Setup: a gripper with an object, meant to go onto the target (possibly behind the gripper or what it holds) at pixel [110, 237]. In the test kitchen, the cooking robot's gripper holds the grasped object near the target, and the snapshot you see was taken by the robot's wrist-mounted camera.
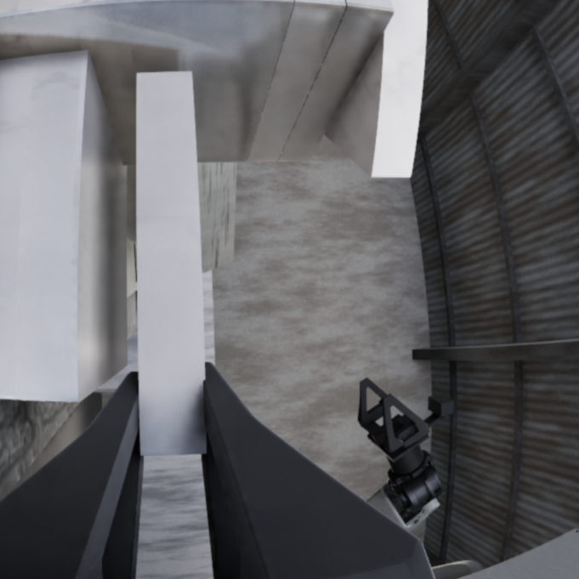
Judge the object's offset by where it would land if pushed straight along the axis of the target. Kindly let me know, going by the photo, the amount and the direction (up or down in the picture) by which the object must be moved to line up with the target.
Up, 11.6 mm
